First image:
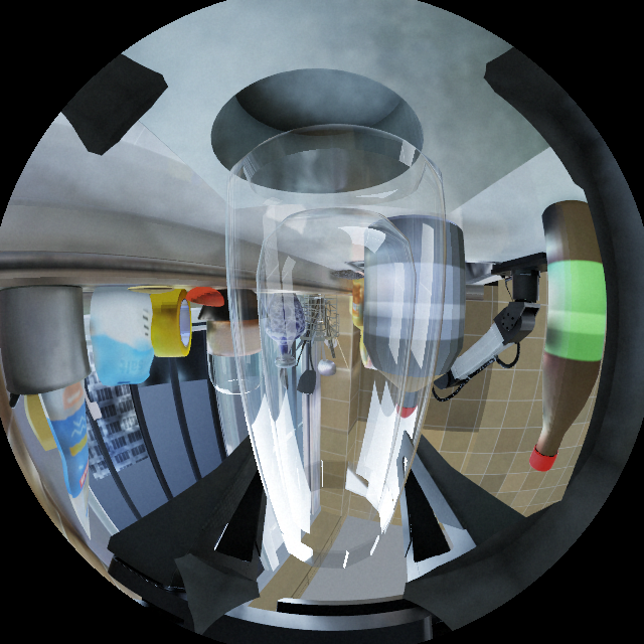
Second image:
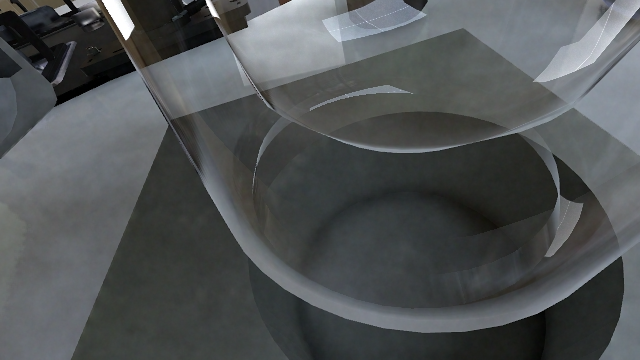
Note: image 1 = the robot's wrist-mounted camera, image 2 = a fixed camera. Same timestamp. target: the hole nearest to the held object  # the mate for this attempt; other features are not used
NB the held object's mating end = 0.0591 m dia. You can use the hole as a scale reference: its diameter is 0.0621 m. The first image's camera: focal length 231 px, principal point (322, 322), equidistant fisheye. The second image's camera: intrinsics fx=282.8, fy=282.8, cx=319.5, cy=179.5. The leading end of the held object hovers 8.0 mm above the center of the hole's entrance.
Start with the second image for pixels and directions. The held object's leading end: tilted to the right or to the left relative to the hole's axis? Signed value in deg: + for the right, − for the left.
-8.2
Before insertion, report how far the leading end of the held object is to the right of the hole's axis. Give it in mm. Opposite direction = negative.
-0.9
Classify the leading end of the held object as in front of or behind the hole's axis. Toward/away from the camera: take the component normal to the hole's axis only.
Behind
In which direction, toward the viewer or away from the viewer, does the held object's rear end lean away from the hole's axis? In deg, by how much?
Away, 3.0°
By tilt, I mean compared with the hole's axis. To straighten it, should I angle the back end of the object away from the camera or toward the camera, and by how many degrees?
Toward the camera, 3.0 degrees
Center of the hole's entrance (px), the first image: (316, 150)
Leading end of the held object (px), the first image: (334, 172)
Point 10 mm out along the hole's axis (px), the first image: (316, 177)
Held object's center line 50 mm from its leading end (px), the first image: (336, 341)
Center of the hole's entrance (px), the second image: (400, 212)
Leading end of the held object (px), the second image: (390, 164)
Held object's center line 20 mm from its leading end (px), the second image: (401, 53)
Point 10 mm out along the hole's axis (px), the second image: (397, 177)
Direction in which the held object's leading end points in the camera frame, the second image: [0.11, 0.69, 0.71]
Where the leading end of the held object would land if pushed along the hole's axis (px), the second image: (393, 191)
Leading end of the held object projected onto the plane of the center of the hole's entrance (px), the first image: (334, 151)
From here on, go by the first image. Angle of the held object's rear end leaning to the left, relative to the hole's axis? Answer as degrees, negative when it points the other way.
-1.1
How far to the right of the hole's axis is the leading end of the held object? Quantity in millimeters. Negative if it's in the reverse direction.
5.3
